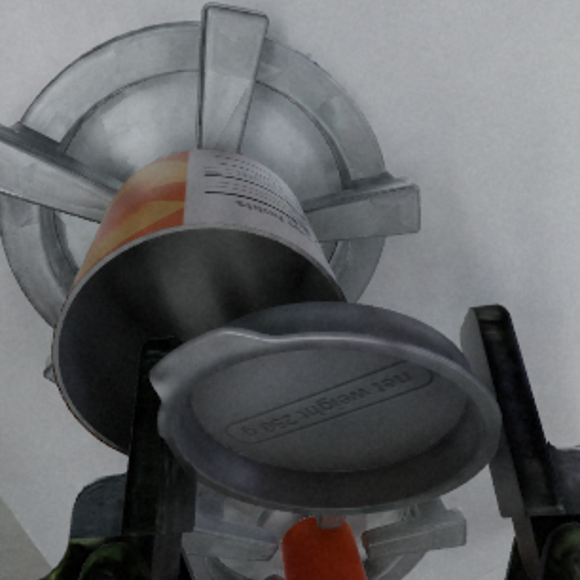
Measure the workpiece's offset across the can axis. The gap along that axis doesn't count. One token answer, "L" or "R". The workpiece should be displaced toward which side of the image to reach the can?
L
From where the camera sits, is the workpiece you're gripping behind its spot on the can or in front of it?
Behind
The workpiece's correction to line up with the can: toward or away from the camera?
Toward
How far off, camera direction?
8.6 mm too far from the camera.
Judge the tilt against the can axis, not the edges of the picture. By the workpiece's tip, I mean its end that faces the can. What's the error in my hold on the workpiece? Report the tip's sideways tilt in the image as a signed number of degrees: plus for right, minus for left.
12°
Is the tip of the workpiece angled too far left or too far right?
Too far right
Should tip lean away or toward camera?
away
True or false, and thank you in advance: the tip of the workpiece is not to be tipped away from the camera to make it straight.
False
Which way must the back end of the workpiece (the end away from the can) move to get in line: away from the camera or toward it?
Toward it
